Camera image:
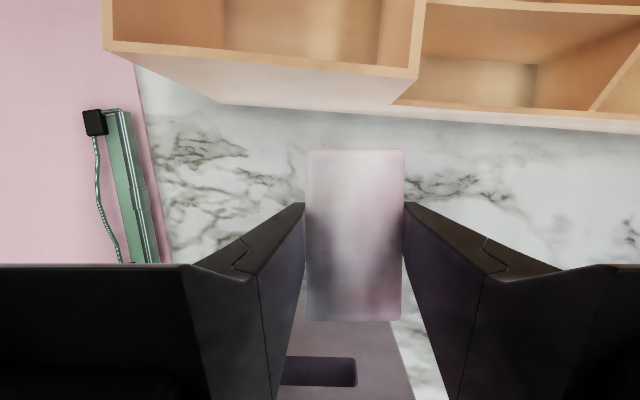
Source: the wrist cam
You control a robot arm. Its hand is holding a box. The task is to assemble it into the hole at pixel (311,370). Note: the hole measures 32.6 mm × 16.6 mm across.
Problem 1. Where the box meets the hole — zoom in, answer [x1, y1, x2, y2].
[240, 10, 630, 400]
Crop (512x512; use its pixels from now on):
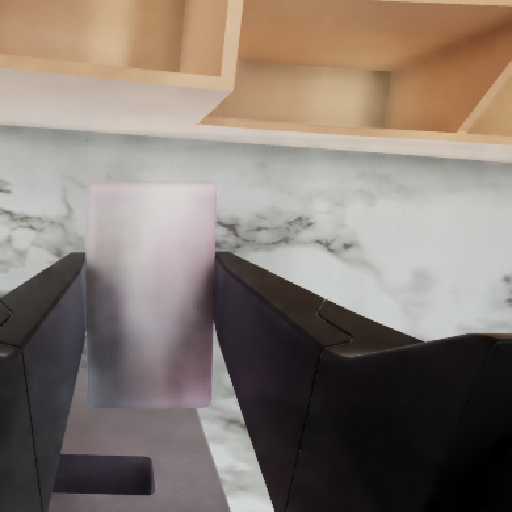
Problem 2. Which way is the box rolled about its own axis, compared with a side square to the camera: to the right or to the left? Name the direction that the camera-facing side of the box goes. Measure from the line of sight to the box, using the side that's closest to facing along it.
right
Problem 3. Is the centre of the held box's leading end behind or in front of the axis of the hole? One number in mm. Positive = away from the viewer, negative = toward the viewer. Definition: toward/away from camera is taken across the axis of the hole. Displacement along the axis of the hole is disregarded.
-5
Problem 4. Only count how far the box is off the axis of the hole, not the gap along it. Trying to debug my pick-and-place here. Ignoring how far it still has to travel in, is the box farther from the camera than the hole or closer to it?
Closer
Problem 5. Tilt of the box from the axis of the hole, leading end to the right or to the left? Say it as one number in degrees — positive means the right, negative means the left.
0
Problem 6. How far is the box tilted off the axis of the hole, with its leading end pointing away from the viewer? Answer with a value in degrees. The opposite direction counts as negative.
-2
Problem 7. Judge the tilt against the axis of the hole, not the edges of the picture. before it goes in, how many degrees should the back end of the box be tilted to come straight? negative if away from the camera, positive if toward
+2°
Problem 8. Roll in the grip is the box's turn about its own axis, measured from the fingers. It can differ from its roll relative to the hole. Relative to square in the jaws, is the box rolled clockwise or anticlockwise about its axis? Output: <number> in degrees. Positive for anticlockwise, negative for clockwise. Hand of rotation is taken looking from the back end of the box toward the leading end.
3
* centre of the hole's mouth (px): (93, 473)
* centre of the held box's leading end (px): (147, 398)
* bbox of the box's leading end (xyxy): [87, 387, 212, 411]
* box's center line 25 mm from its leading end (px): (147, 301)
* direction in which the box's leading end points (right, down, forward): [0.00, 0.99, 0.10]
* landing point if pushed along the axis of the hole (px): (145, 487)
